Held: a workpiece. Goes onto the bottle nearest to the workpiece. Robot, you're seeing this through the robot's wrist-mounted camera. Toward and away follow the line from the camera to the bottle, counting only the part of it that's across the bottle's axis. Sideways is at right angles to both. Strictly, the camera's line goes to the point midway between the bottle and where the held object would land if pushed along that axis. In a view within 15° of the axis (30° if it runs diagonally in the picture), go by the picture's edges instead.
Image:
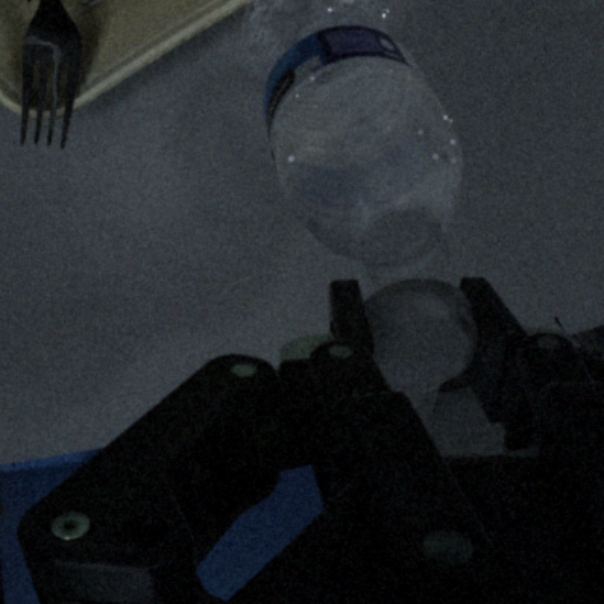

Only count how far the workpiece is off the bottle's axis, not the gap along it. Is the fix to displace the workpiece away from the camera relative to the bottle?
Yes
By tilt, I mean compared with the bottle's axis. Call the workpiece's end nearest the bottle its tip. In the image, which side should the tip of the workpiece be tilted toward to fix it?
Left
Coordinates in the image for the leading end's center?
(412, 317)
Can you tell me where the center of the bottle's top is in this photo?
(409, 265)
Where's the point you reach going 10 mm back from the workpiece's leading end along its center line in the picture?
(418, 349)
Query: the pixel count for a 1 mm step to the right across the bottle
3.7
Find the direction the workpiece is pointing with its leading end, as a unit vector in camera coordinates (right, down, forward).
[0.01, -0.68, 0.73]
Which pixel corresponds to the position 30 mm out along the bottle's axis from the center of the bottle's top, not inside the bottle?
(440, 348)
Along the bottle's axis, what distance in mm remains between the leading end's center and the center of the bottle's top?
20.4 mm
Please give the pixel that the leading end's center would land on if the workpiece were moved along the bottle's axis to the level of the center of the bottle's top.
(393, 263)
